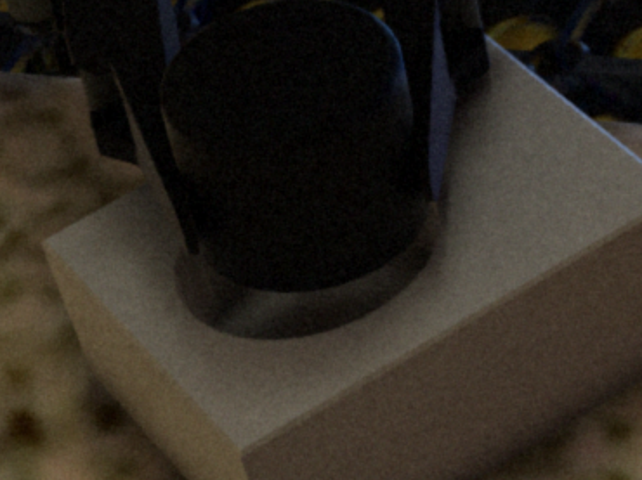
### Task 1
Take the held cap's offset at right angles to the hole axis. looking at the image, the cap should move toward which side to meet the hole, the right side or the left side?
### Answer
the left side
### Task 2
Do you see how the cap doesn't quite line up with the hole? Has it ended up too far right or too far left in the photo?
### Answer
It's ended up too far right.
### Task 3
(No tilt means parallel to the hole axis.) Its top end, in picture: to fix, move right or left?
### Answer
left
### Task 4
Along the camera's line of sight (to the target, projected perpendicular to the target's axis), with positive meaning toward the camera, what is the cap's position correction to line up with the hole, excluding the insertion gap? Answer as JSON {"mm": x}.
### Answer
{"mm": 1}
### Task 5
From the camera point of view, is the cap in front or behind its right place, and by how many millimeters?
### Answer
Behind, 1 mm
